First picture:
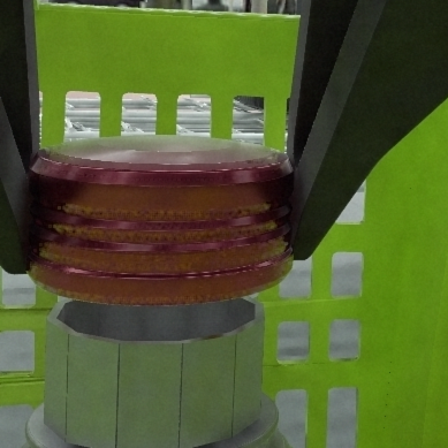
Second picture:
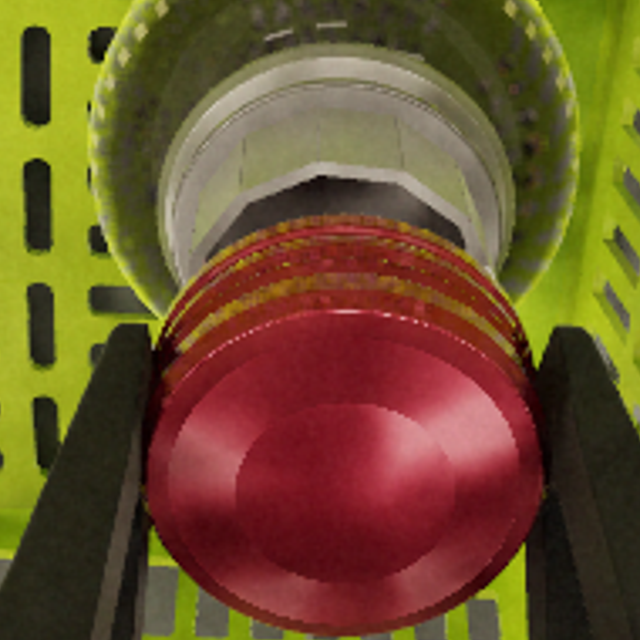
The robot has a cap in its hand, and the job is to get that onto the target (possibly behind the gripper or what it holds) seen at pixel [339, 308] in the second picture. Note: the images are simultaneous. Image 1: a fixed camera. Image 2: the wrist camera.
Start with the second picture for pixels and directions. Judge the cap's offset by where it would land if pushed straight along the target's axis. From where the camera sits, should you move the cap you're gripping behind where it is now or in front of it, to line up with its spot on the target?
In front

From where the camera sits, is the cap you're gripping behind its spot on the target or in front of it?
Behind

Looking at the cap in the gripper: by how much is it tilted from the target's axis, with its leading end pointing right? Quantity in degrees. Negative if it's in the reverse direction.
0

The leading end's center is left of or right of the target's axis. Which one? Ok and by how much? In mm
0.2 mm left
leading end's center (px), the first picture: (162, 273)
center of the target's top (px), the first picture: (159, 310)
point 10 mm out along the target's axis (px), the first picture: (161, 248)
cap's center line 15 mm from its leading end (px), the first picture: (165, 176)
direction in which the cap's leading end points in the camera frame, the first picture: [-0.06, 0.99, 0.10]
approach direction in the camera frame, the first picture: [-0.06, 0.99, 0.09]
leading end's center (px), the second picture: (340, 381)
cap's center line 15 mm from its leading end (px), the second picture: (344, 465)
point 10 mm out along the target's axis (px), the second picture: (341, 356)
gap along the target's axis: 7.1 mm
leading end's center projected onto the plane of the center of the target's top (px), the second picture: (339, 346)
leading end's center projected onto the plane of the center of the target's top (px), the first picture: (161, 319)
